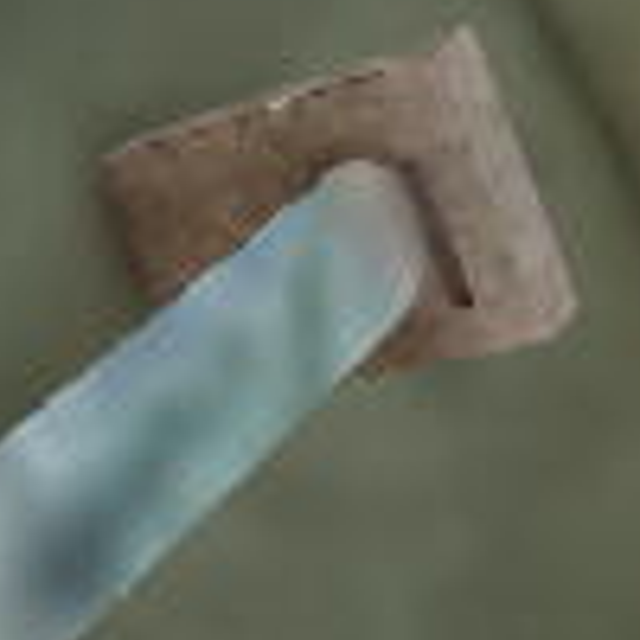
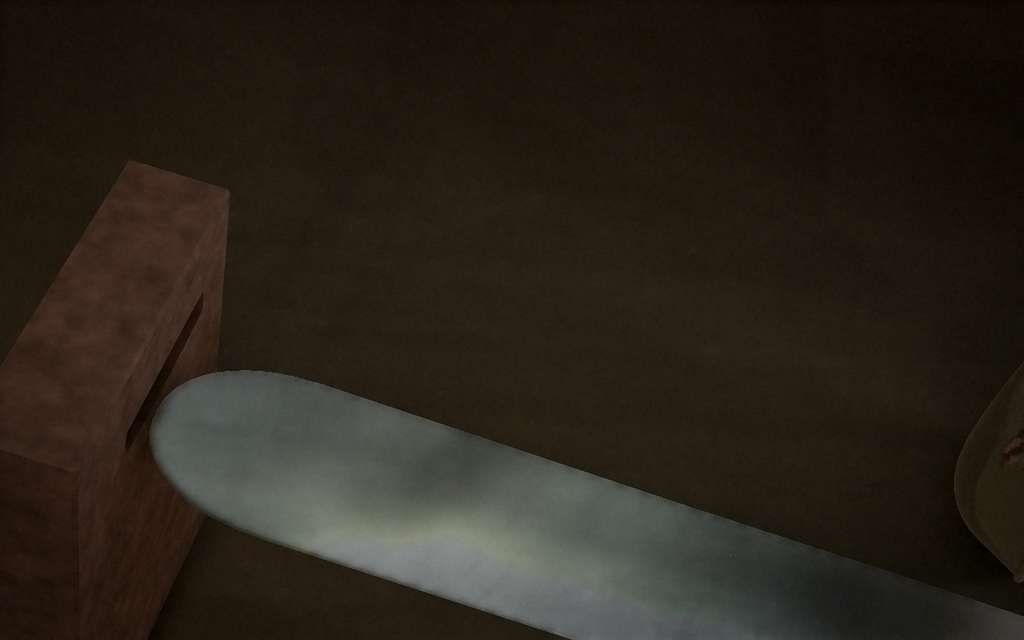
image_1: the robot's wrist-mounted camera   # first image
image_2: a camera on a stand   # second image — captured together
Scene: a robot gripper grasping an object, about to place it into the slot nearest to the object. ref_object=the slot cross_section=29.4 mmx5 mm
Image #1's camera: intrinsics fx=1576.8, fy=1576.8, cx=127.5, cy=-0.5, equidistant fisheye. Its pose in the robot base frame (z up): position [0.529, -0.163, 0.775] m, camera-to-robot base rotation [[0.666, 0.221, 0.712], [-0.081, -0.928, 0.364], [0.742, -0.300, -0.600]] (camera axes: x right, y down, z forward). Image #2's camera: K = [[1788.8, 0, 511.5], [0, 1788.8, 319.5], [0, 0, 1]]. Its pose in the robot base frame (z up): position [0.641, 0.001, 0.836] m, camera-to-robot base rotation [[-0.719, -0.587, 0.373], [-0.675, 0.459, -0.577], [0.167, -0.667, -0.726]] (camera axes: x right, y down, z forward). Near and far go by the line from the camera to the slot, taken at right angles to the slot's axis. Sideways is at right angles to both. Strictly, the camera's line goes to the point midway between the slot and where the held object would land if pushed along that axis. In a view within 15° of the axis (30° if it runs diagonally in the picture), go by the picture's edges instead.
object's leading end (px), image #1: (411, 203)
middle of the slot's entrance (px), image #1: (434, 234)
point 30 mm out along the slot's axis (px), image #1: (362, 306)
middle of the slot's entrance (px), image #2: (166, 370)
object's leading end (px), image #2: (154, 414)
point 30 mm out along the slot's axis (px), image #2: (370, 433)
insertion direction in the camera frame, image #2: [-0.96, -0.29, 0.05]
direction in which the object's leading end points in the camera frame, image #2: [-0.95, -0.32, -0.05]
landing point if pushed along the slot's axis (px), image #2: (147, 411)
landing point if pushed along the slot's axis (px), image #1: (414, 201)
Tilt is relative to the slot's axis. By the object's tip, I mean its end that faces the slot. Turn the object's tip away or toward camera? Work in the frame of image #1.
away
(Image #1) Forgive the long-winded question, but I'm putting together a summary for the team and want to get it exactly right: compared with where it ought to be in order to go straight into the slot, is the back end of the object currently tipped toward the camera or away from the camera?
Away
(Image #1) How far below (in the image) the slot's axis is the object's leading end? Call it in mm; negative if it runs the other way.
-6.7
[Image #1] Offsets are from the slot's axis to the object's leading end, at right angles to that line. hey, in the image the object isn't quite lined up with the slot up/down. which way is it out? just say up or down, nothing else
up
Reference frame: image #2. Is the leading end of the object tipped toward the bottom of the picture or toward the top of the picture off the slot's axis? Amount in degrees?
up, 1°
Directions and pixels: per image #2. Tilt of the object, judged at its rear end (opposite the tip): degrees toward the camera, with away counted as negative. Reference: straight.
-6°
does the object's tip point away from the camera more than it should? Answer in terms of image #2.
no
